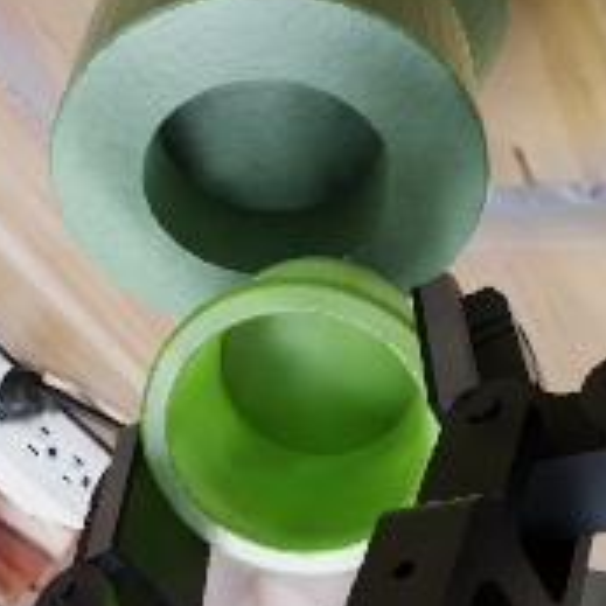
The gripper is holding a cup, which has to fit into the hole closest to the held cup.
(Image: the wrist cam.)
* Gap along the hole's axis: 22.5 mm
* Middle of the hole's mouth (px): (267, 184)
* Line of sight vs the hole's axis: 38°
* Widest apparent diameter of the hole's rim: 251 px
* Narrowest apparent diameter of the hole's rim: 196 px
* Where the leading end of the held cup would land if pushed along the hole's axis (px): (322, 277)
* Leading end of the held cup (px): (320, 359)

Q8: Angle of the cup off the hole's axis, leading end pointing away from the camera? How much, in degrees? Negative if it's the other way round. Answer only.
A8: 26

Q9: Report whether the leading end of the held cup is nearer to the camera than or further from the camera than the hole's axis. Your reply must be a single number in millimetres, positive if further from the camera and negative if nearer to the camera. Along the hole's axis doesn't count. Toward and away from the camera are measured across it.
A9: 23.2

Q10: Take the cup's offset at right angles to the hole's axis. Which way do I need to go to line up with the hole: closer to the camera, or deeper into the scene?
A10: Closer to the camera.
